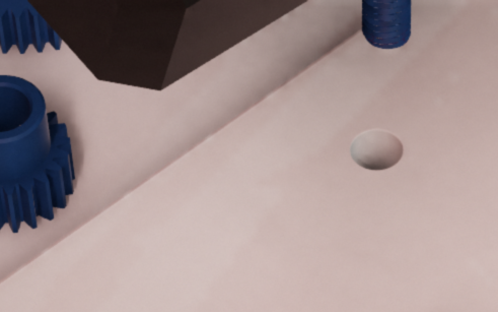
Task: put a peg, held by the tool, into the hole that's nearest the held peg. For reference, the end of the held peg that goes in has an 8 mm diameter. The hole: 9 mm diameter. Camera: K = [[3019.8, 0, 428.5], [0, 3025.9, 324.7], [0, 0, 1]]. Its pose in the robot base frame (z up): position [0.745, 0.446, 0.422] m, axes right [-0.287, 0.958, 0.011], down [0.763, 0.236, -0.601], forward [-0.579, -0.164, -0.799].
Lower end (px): (386, 33)
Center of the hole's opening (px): (376, 149)
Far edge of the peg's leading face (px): (386, 16)
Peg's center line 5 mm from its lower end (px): (386, 10)
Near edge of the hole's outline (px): (376, 169)
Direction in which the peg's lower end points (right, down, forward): [-0.02, 0.68, 0.73]
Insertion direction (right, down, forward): [-0.01, 0.60, 0.80]
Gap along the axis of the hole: 31 mm
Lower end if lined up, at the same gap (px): (376, 28)
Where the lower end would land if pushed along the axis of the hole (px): (386, 154)

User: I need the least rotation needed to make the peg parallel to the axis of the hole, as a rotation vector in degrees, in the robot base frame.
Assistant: [-1, 6, 0]

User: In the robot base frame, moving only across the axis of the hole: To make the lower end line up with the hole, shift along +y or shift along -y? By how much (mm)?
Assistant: -y, 2 mm

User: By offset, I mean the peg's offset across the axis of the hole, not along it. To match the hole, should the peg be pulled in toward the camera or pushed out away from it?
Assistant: Pushed out

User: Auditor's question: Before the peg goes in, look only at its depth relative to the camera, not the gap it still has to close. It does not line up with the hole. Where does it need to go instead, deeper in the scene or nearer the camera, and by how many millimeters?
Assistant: Deeper in the scene, 1 mm

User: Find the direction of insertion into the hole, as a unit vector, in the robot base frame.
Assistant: [0.00, 0.00, -1.00]

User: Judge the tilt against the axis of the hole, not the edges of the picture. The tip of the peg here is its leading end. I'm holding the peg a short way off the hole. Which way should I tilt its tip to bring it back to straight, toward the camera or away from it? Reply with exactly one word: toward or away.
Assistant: away

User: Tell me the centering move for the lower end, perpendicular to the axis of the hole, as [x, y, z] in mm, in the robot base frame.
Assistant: [-0.5, -1.9, 0.0]
